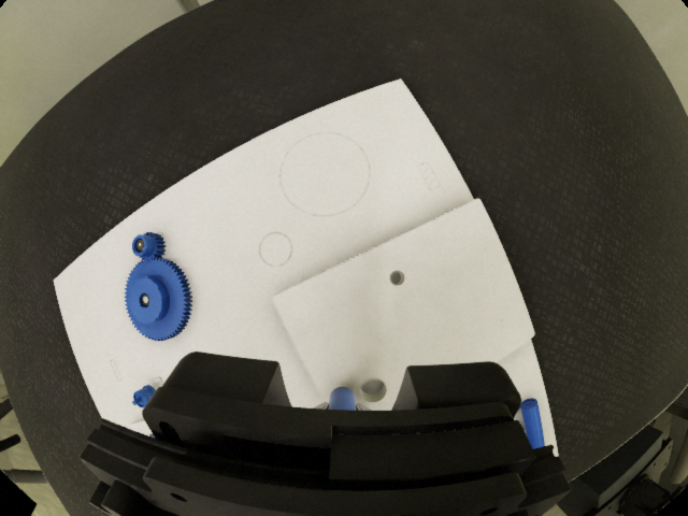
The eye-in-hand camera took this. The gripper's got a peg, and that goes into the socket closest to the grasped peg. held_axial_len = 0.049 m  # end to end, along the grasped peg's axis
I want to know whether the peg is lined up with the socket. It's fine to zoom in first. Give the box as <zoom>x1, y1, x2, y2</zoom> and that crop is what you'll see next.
<zoom>260, 320, 400, 460</zoom>
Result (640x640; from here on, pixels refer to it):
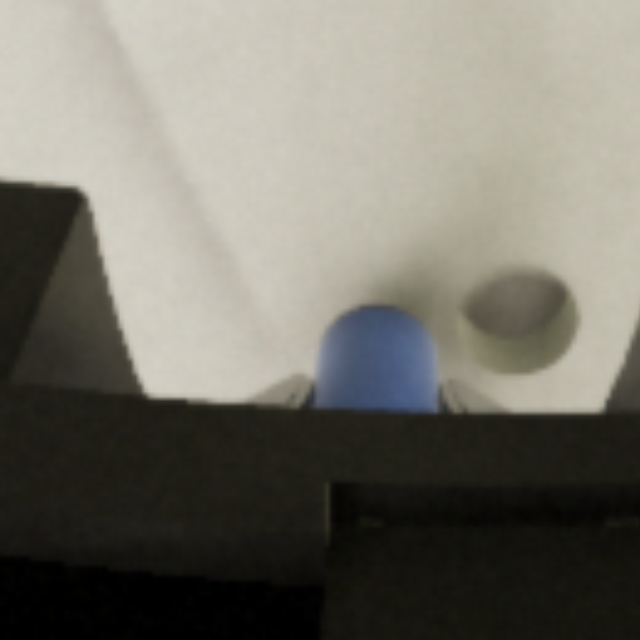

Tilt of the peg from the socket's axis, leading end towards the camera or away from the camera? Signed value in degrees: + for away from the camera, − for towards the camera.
1

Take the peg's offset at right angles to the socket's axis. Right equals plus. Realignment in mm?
19 mm

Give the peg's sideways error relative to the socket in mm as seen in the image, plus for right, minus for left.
-19 mm

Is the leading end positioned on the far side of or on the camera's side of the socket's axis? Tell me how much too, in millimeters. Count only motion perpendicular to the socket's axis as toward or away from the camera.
Far side, 1 mm

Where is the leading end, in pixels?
[377, 356]

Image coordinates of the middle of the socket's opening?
[518, 321]

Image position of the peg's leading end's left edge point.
[317, 359]

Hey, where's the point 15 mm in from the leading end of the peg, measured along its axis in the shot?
[375, 402]

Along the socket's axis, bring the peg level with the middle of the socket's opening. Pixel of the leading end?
[378, 338]

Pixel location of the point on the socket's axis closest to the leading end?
[521, 339]

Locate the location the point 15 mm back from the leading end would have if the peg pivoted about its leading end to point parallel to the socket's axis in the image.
[374, 404]
